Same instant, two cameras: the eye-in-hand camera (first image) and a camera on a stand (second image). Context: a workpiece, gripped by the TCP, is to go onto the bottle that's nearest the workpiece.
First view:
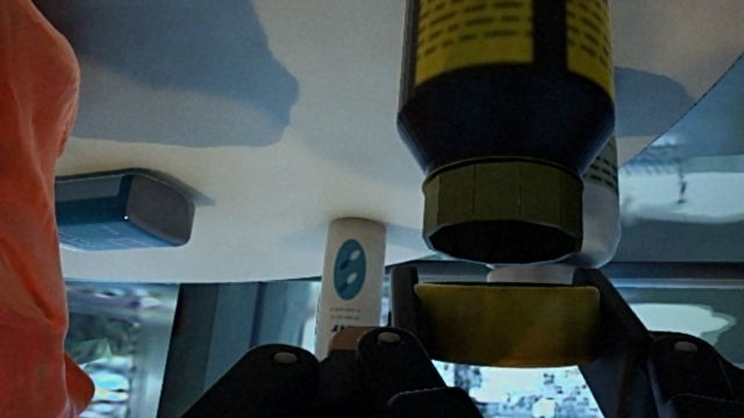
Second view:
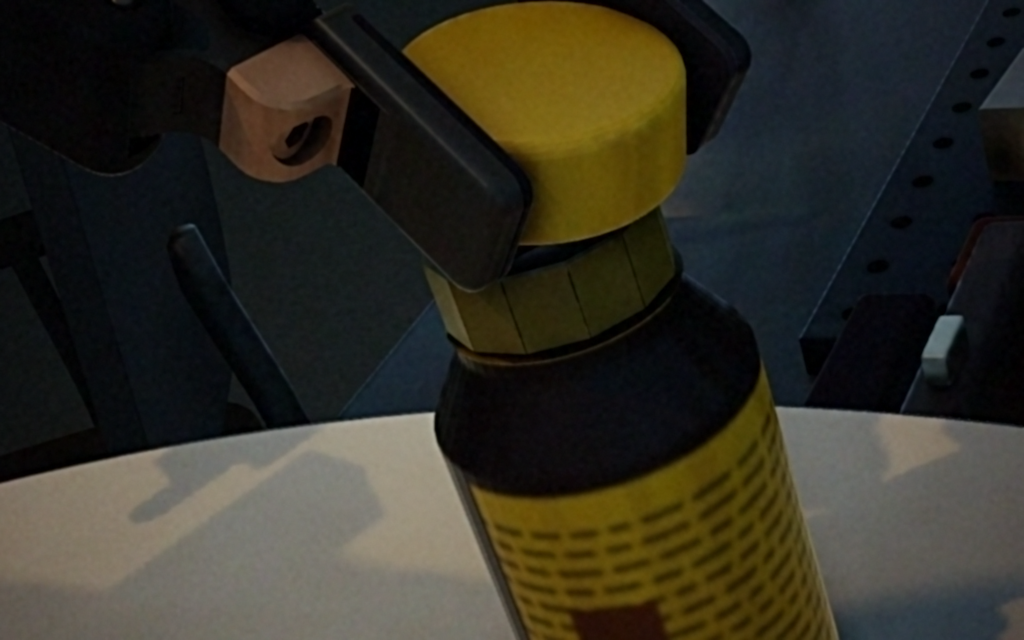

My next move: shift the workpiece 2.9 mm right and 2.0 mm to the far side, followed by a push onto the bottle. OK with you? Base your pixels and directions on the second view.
Not yet. That move goes the wrong way. Swing the workpiece's tail end 12 degrees left and 11 degrees to the far side, pivoting on its leading end. Move the workpiece 2.9 mm left and 2.0 mm to the far side. Then slide it straight on.
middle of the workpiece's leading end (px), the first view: (503, 283)
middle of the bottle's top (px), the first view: (501, 244)
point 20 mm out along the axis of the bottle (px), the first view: (500, 332)
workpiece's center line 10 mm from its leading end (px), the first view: (502, 327)
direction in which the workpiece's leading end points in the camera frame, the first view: [0.02, -1.00, 0.08]
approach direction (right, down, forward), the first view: [0.08, -0.94, 0.34]
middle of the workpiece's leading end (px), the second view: (540, 166)
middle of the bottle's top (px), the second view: (535, 215)
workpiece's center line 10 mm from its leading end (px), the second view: (536, 106)
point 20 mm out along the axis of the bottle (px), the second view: (494, 94)
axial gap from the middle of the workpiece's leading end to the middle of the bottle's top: 8.1 mm
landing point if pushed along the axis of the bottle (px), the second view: (556, 215)
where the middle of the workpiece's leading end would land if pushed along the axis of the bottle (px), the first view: (503, 249)
